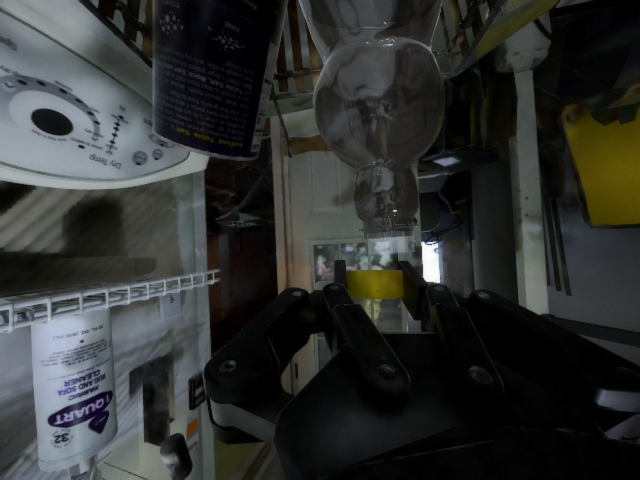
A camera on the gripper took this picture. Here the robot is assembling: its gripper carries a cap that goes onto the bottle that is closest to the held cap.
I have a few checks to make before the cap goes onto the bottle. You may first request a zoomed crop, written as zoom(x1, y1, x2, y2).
zoom(320, 190, 460, 330)
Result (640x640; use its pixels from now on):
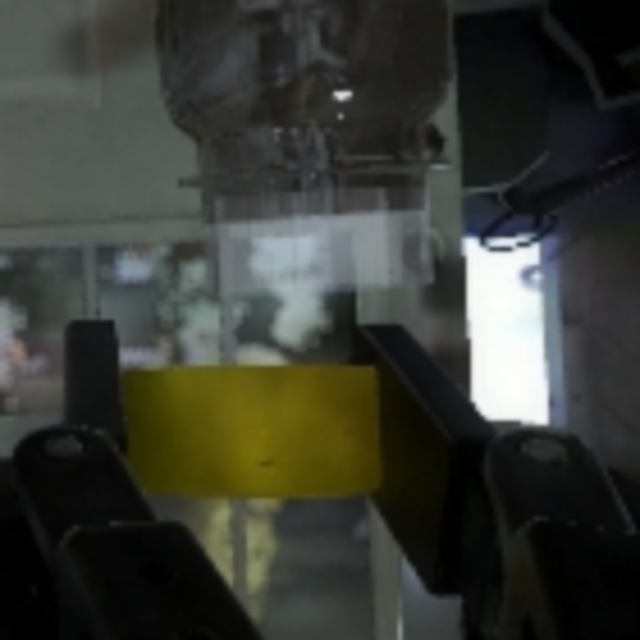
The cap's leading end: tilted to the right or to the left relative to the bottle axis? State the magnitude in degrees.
1° right
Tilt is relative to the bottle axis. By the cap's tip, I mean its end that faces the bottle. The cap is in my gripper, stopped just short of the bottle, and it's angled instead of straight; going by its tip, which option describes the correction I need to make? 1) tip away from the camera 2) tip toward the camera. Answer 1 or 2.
2
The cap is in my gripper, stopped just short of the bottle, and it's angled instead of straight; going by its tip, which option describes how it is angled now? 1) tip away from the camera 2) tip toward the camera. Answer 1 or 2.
1
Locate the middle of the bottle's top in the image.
(316, 290)
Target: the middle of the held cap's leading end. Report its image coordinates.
(245, 369)
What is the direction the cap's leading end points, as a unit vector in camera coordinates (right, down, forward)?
[0.00, -0.99, 0.16]
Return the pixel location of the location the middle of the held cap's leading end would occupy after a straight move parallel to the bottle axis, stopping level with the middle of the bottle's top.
(241, 292)
